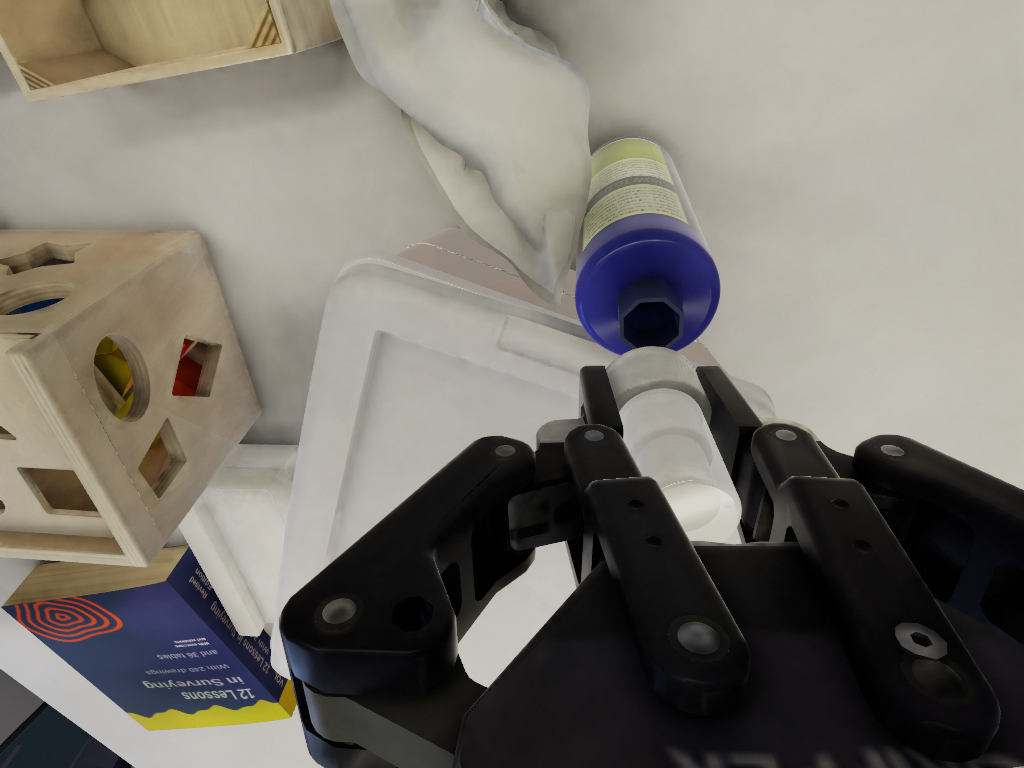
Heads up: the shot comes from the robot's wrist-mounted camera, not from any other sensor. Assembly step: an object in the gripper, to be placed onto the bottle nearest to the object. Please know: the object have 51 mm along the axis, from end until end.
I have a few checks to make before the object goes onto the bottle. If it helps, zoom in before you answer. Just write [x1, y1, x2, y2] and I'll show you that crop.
[450, 220, 860, 630]
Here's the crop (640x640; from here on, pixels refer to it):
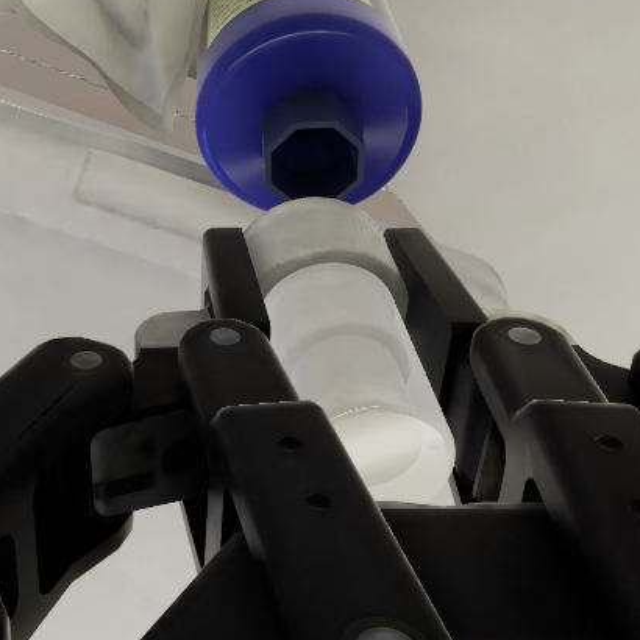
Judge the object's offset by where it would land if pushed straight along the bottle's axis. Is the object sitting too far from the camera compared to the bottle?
No
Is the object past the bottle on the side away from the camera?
No
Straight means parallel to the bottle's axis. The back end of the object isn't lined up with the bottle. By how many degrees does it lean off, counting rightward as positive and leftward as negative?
+5°
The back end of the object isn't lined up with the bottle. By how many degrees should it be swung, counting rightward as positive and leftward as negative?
-5°
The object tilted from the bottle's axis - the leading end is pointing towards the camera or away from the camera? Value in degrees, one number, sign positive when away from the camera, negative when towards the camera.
3
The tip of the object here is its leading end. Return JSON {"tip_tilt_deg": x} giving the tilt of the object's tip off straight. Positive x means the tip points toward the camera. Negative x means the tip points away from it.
{"tip_tilt_deg": -3}
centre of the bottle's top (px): x=314, y=166
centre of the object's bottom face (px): x=307, y=265
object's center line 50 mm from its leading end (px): x=371, y=462
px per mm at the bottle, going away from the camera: 4.1
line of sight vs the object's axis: 33 degrees
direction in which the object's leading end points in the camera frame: [0.02, -0.51, 0.86]
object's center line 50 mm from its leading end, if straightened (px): x=337, y=480
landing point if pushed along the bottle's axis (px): x=293, y=163
